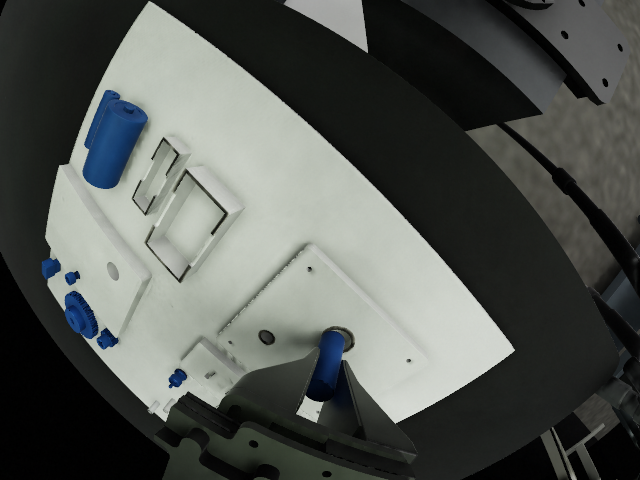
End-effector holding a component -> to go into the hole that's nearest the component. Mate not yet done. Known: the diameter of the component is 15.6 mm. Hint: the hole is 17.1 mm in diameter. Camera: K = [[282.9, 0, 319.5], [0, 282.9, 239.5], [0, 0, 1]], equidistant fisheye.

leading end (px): [332, 340]
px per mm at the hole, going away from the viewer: 1.2
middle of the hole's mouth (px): [337, 340]
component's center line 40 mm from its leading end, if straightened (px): [320, 384]
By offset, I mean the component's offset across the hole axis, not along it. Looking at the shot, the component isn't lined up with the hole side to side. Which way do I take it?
Right
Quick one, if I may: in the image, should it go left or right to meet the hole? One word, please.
right
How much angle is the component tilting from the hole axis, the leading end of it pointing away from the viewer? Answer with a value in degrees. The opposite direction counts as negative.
5.2
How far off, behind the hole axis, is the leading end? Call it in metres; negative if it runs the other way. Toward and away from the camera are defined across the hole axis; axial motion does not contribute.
-0.0003
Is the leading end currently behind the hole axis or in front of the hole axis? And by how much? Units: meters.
in front, 0.0003 m
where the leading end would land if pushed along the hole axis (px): [333, 339]
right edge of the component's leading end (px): [344, 343]
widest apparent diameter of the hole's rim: 27 px
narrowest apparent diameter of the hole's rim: 21 px
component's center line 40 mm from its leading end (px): [321, 380]
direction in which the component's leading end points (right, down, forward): [0.18, -0.21, 0.96]
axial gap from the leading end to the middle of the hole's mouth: 0.0017 m
